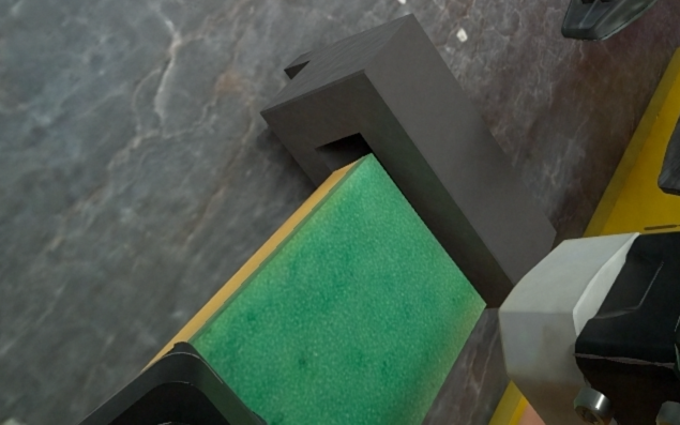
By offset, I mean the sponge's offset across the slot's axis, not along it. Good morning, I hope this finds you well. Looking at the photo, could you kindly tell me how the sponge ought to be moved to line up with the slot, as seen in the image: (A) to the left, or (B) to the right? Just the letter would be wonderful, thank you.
A

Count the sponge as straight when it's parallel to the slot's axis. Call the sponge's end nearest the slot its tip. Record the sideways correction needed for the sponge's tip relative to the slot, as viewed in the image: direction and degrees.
Left, 5°

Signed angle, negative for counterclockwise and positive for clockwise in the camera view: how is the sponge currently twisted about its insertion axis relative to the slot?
-7°

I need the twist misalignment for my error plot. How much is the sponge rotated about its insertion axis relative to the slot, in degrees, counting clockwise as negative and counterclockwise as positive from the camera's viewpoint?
7°
